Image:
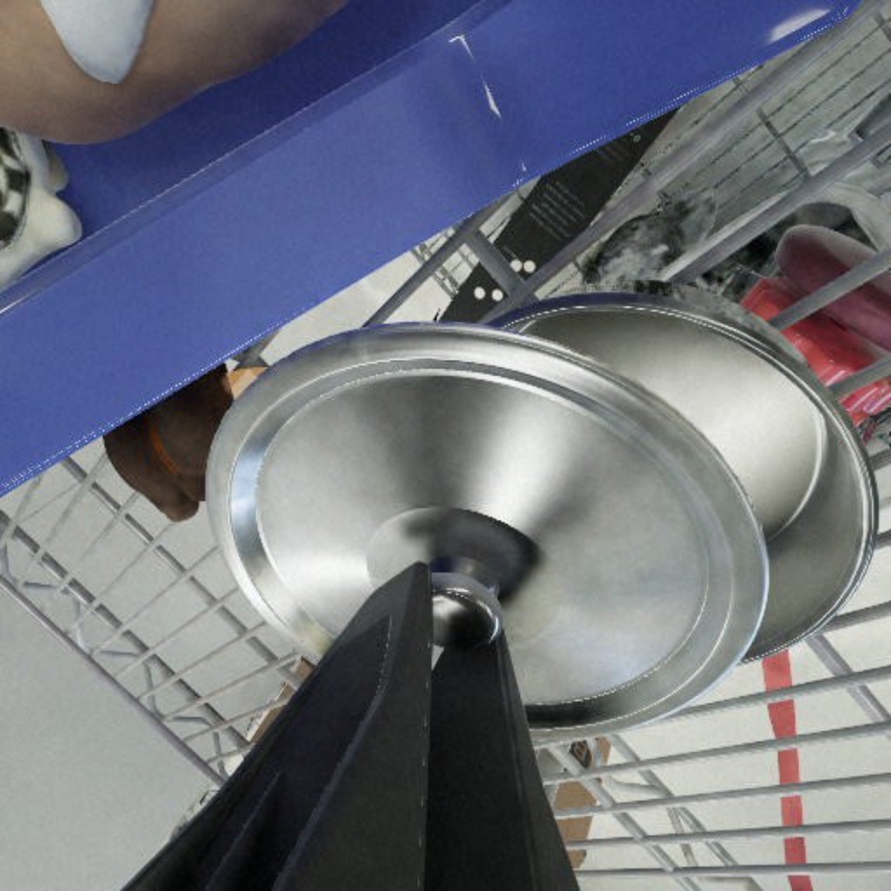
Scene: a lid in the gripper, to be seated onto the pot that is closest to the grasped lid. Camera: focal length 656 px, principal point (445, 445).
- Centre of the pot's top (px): (609, 514)
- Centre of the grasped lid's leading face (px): (466, 564)
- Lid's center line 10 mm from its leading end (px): (453, 606)
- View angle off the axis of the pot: 40°
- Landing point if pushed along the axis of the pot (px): (525, 461)
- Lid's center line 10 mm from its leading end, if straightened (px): (444, 602)
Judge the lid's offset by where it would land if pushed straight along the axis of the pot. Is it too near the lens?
Yes
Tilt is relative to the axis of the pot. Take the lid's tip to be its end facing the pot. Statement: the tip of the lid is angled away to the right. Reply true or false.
false
